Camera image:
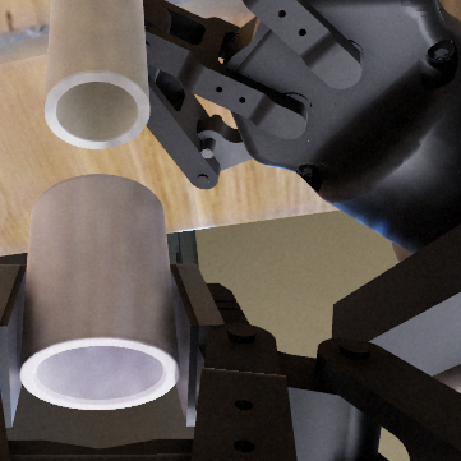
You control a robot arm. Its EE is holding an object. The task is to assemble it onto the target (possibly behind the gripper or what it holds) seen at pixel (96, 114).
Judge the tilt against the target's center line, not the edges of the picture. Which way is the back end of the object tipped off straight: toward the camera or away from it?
The back end is tipped toward the camera.

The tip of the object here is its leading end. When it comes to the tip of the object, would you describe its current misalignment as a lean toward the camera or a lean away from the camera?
Away

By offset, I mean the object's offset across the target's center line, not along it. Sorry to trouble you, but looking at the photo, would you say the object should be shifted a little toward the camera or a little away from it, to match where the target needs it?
toward
